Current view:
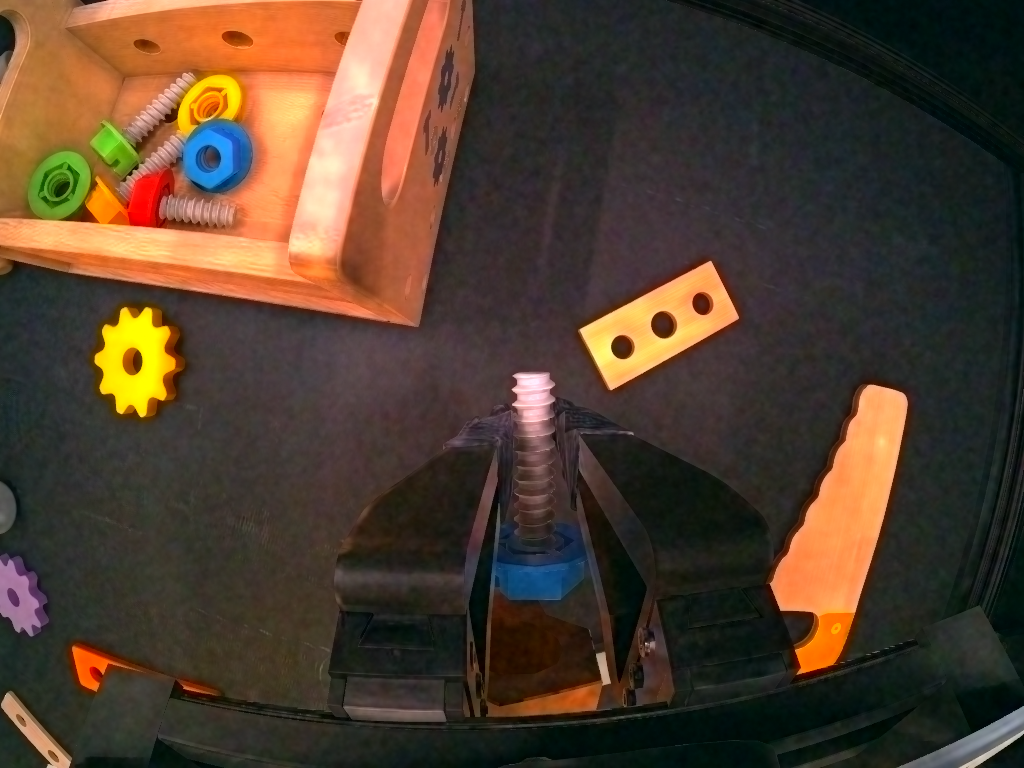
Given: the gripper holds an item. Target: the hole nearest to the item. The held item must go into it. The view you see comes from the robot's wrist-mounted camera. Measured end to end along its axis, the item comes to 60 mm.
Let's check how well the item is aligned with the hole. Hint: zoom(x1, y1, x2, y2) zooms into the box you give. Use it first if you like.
zoom(340, 250, 770, 680)
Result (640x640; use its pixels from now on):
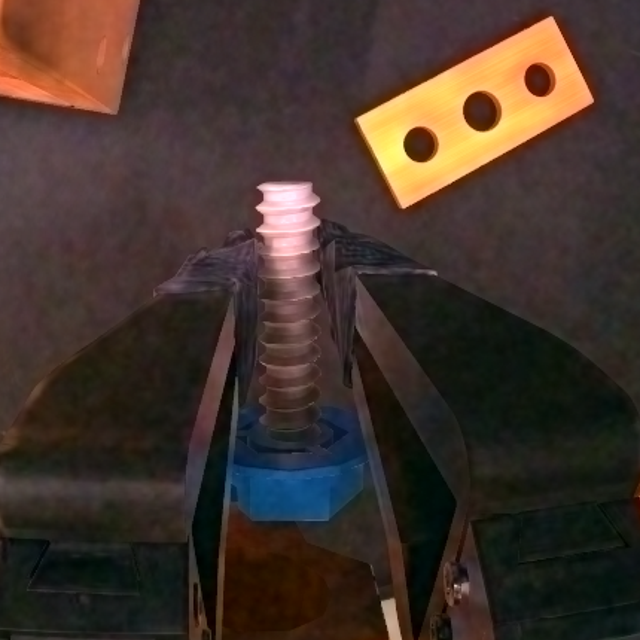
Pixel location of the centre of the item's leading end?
[290, 493]
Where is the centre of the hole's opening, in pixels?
[244, 585]
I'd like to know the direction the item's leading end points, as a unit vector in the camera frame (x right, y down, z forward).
[0.02, 1.00, 0.09]
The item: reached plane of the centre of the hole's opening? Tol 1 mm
no
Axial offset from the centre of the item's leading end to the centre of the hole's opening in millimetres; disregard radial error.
21 mm
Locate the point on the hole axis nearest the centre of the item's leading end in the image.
[258, 492]
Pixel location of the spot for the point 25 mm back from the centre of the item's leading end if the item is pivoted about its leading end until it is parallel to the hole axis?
[309, 371]
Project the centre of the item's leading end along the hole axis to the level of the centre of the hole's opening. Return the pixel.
[274, 585]
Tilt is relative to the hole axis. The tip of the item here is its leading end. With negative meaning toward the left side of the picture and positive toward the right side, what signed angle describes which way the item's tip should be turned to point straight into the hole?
-8.5°
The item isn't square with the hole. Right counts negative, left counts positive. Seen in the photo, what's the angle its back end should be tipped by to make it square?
-8.5°
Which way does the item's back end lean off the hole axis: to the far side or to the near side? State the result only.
near side
